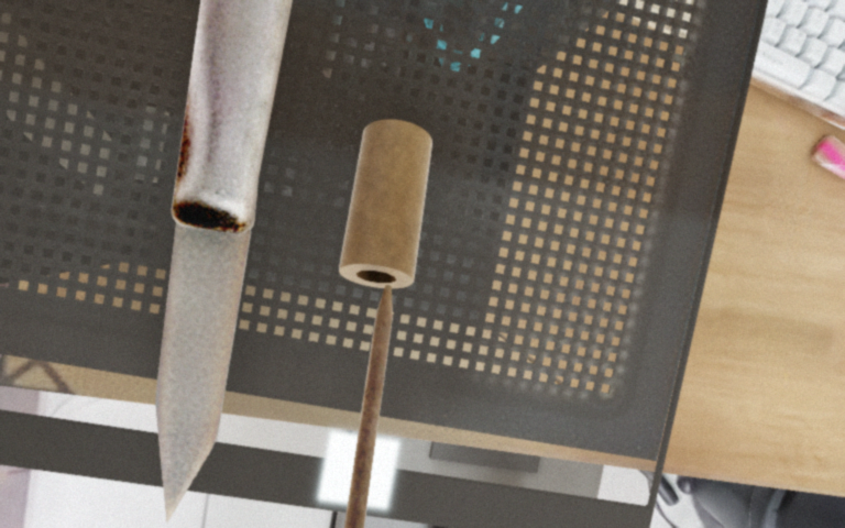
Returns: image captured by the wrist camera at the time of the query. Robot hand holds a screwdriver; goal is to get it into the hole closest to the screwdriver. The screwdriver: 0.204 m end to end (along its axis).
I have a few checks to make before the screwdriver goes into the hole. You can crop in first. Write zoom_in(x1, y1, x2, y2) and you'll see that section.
zoom_in(330, 250, 450, 370)
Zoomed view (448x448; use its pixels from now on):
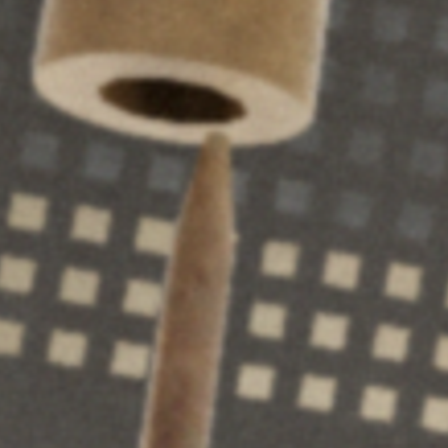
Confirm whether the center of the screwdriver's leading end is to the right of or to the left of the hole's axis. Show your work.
Leading end at [218, 135], hole at [172, 101]
Gap along the axis ≈ 2.1 mm
Pushed straight in, it lands at [222, 105]
Its miss has a component of 50.3 px right
Scale that way ≈ 14.93 px/mm
Offset = 50.3 / 14.93 = 3.4 mm
=> Right
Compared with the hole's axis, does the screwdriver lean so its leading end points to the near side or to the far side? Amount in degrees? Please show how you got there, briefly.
If it were straight, the screwdriver would be seen about 74° from end-on
It's seen about 66° from end-on
Its back end leans 74 - 66 = 8° to the near side, so its leading end points to the far side
=> 8 deg to the far side
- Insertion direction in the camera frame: [0.12, -0.94, 0.33]
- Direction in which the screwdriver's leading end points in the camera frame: [0.11, -0.89, 0.44]
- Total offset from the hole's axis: 3.5 mm
